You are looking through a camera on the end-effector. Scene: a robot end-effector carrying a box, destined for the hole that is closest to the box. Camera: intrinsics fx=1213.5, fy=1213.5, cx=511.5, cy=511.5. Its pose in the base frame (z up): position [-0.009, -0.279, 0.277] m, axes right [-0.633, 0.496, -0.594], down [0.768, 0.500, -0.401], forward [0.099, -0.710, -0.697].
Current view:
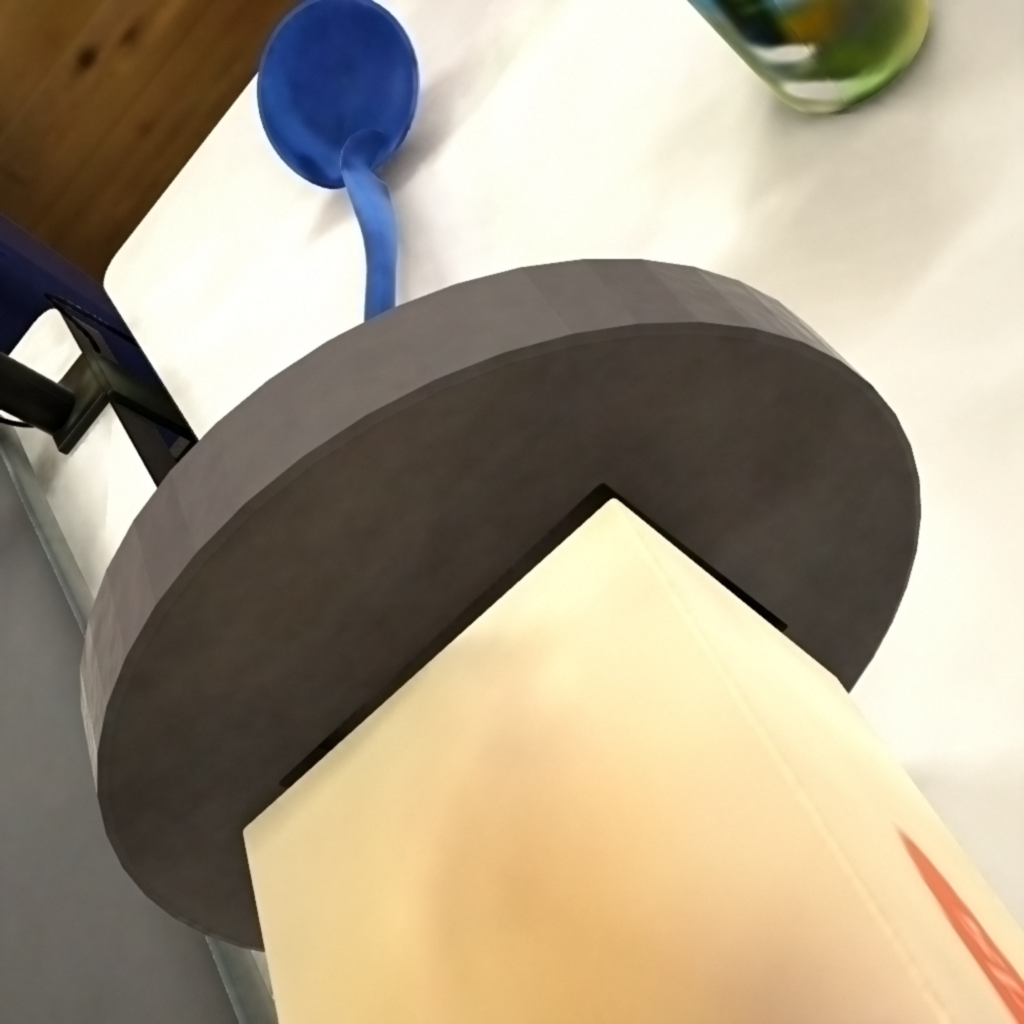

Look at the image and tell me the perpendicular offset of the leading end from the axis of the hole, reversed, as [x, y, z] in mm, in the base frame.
[4.0, -0.7, -17.1]
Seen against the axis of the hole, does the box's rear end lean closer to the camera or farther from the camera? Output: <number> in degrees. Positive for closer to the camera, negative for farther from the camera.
4.3
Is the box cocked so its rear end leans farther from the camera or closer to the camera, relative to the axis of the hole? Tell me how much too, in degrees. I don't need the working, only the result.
Closer, 4.3°
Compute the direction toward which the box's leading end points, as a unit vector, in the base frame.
[-0.19, -0.98, -0.09]
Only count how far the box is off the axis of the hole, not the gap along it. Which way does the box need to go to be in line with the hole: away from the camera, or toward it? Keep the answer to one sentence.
It needs to go away from the camera.
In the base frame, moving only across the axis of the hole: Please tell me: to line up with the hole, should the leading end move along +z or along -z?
-z
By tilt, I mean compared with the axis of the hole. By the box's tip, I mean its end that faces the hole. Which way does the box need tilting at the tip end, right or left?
Left
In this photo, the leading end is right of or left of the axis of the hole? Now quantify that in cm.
Left, 0.25 cm
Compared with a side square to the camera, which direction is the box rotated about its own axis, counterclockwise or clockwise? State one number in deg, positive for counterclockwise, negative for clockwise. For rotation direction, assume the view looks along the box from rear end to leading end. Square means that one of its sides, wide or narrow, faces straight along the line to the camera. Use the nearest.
23.9
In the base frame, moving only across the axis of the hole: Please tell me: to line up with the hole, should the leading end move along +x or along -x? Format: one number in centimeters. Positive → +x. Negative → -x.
0.40
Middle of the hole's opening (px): [550, 700]
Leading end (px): [556, 747]
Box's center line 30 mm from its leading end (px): [639, 925]
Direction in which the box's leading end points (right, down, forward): [-0.32, -0.60, 0.74]
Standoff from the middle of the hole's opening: 1.95 cm
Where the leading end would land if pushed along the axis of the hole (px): [505, 651]
